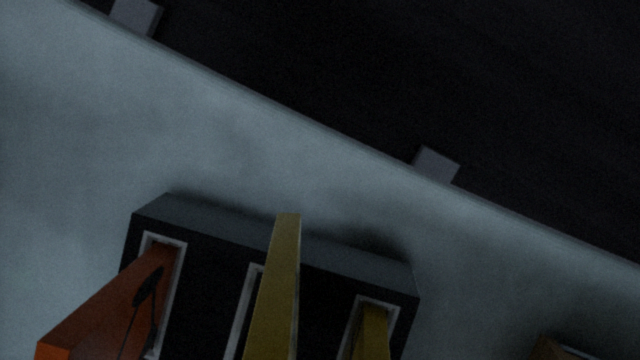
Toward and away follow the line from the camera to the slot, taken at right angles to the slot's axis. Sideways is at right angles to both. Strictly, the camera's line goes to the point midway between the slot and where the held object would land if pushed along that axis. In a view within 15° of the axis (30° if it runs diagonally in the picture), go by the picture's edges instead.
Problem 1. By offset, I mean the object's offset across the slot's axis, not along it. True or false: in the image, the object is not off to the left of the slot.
True
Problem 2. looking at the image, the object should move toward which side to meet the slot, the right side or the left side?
the left side
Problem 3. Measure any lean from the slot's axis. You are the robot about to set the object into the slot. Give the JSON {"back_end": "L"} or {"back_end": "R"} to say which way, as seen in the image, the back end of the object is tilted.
{"back_end": "R"}
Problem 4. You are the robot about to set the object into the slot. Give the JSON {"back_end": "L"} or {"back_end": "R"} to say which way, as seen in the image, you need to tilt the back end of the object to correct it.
{"back_end": "L"}
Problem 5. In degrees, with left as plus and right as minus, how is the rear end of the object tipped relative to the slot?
-5°
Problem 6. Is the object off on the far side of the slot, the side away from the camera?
No
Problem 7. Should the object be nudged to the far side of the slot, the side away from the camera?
Yes
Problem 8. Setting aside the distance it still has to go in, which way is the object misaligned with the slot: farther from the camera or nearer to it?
Nearer
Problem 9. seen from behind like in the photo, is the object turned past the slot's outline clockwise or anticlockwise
anticlockwise
